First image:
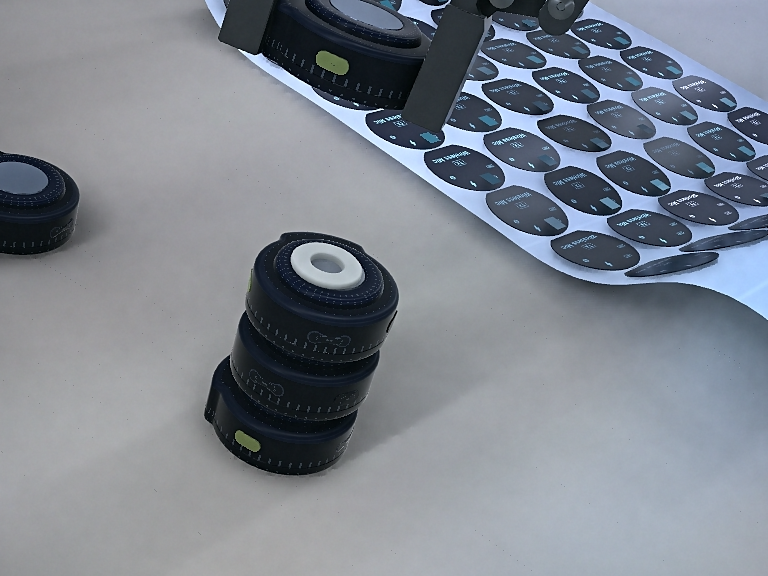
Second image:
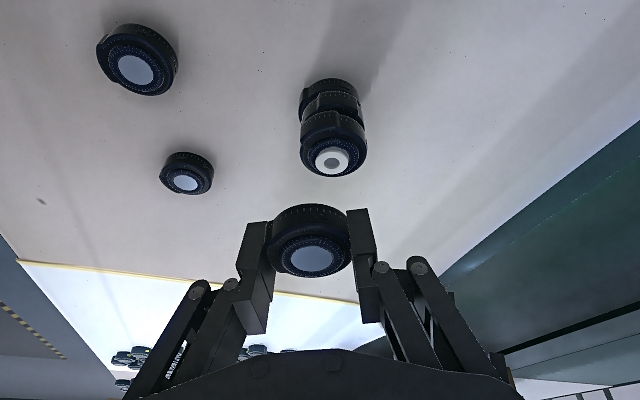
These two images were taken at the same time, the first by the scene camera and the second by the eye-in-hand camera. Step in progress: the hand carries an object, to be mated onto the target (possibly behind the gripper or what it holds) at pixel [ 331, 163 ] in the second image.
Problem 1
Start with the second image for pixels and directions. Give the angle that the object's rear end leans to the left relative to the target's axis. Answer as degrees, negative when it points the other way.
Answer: -1.8

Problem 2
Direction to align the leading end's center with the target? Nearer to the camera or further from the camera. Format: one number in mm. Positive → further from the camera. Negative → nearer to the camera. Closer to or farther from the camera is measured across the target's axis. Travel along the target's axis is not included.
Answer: 2.9

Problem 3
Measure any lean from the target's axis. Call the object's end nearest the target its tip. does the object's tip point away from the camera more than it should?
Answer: yes

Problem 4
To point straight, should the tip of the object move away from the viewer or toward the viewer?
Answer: toward

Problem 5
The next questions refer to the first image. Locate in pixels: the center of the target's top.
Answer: (327, 262)

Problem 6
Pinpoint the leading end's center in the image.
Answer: (340, 72)

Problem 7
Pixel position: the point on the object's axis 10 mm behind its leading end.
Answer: (358, 22)

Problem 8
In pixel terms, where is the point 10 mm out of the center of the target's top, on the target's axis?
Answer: (340, 219)

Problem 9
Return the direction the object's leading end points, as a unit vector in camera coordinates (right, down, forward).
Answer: [-0.34, 0.84, 0.42]

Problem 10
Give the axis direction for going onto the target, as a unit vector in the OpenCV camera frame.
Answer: [-0.26, 0.80, 0.54]

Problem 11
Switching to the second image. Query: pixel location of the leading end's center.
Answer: (309, 231)

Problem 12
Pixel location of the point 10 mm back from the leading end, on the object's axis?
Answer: (309, 254)

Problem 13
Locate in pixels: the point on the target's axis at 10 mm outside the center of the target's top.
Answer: (332, 181)

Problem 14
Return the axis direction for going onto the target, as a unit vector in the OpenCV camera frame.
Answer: [0.01, -0.79, 0.62]

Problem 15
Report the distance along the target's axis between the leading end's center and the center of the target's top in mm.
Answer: 36.6 mm

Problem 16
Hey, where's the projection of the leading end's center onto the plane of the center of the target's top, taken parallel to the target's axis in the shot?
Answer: (311, 158)

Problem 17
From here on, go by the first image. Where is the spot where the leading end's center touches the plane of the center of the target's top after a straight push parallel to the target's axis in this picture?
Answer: (294, 237)
